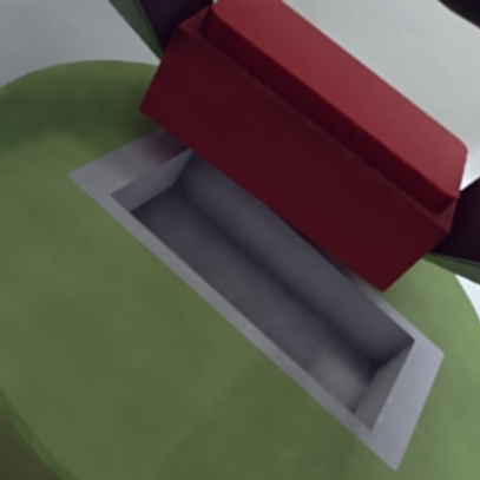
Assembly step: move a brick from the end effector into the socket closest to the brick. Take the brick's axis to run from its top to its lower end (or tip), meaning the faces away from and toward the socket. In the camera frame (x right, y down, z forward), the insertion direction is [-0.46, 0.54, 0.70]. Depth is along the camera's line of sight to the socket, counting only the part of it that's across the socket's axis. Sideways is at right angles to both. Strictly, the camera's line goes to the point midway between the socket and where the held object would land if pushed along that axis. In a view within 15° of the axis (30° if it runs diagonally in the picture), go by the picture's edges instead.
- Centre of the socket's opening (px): (275, 273)
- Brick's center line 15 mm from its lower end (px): (323, 118)
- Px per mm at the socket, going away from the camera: 3.0
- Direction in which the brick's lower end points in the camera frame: [-0.45, 0.54, 0.71]
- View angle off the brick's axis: 61°
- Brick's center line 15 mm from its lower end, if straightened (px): (324, 118)
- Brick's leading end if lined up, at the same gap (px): (287, 259)
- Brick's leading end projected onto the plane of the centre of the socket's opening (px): (274, 185)
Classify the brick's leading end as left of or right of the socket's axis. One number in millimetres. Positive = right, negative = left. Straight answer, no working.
-12.1
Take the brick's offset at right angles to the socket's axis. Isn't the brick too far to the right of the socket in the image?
No
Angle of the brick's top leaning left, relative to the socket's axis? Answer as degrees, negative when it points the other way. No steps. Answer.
0
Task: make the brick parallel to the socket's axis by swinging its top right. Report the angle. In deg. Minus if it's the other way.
0
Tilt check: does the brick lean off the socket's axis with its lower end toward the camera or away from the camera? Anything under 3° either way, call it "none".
none
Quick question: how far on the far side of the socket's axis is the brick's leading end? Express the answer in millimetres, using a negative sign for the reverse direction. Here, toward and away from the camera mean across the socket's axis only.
25.9
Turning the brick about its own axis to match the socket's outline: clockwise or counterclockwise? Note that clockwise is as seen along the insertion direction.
Clockwise
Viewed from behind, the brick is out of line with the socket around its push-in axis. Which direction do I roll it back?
Clockwise
